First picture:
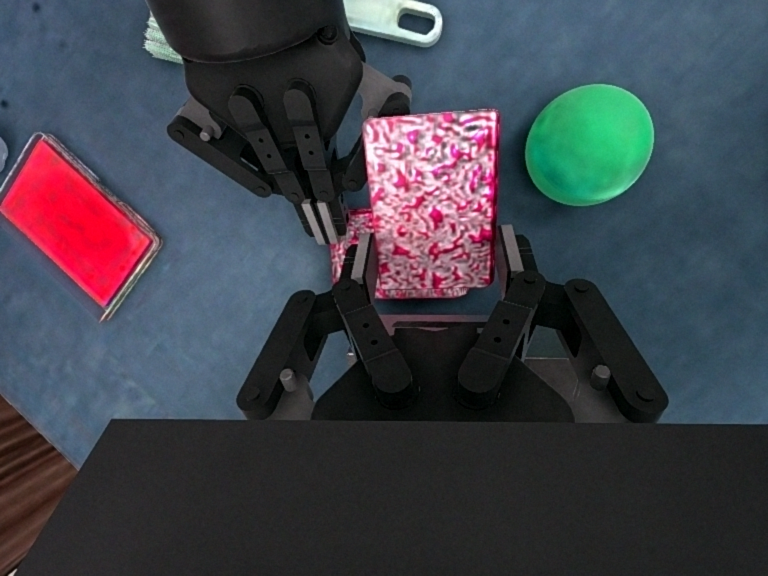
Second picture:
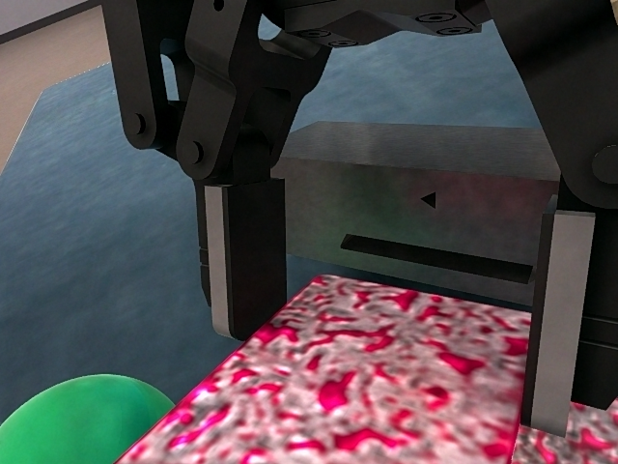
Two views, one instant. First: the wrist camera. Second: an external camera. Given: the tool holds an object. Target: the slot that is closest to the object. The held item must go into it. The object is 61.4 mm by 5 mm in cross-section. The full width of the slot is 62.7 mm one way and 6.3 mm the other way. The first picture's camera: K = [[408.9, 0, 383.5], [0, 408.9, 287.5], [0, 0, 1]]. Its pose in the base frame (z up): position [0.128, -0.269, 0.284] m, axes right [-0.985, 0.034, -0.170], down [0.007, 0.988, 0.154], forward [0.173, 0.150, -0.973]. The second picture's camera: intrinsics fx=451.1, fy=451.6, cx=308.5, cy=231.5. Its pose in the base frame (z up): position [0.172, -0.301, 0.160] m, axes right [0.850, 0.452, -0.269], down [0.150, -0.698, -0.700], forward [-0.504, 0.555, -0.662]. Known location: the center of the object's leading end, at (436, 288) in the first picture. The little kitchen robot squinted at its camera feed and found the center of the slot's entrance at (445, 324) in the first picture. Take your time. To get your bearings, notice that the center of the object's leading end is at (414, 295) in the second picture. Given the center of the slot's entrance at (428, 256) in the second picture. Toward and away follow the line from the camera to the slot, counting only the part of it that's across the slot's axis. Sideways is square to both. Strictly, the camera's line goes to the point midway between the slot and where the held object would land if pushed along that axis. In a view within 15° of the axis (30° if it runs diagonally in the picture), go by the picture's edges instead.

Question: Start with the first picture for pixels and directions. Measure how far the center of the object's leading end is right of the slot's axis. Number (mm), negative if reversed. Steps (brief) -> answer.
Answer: Leading end at (436, 288), slot at (445, 324)
Gap along the axis ≈ 25.2 mm
Pushed straight in, it lands at (438, 326)
Its miss has a component of 7.6 px left
Scale that way ≈ 1.75 px/mm
Offset = 7.6 / 1.75 = 4.3 mm
So: -4.3
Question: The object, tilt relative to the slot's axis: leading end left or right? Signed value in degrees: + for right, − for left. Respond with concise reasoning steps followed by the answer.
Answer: Leading end at (436, 288)
50 mm back along its center line: (433, 199)
If it were straight, that would be at (433, 199)
The difference has a component of 0.5 px left
At about 2.08 px/mm, that's 0.5 / 2.08 = 0.2 mm
Its tail end leans asin(0.2 / 50) = 0° that way
So: 0
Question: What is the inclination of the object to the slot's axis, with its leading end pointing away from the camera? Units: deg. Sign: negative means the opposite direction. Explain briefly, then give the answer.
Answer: If it were straight, the object would be seen about 60° from end-on
It's seen about 60° from end-on
Its tail end leans 60 - 60 = 0°
So: 0
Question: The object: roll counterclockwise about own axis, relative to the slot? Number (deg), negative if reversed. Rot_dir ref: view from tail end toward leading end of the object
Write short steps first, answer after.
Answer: Across its leading end, its midline runs from (383, 290) to (491, 286)
Matched to the slot, that would run from (384, 288) to (492, 287)
So it's rolled about 2° counterclockwise
So: 2
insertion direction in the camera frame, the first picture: [0.09, 0.87, 0.49]
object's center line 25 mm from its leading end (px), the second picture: (376, 352)
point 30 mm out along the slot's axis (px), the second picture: (392, 307)
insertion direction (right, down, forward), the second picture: [0.52, -0.40, 0.75]
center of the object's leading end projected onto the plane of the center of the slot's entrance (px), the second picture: (442, 253)
